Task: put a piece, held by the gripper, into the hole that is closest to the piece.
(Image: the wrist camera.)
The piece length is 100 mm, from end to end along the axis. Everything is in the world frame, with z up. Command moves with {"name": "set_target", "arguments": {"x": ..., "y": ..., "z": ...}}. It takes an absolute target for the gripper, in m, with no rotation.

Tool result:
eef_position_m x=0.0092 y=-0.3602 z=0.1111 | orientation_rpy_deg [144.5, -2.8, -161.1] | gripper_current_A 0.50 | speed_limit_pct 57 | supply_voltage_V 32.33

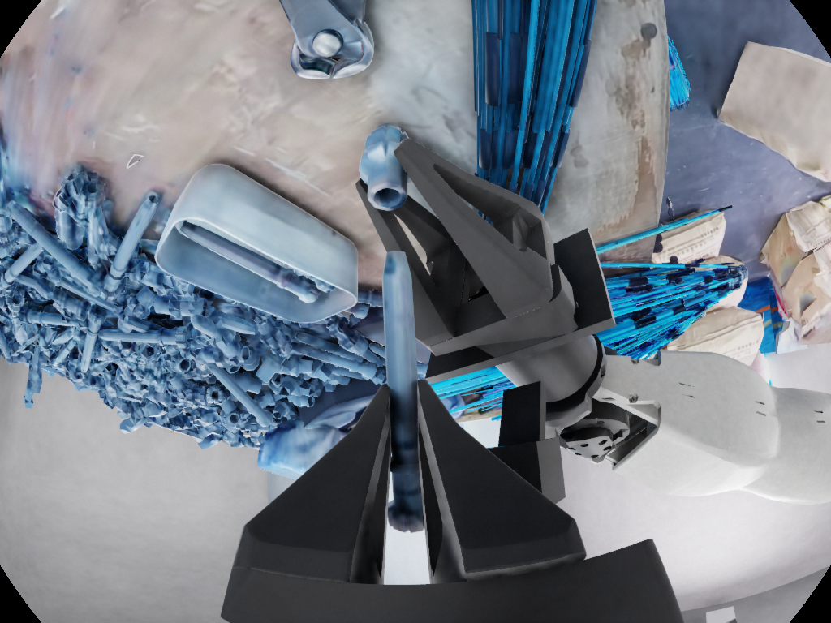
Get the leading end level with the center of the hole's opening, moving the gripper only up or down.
{"name": "set_target", "arguments": {"x": 0.0092, "y": -0.3602, "z": 0.0894}}
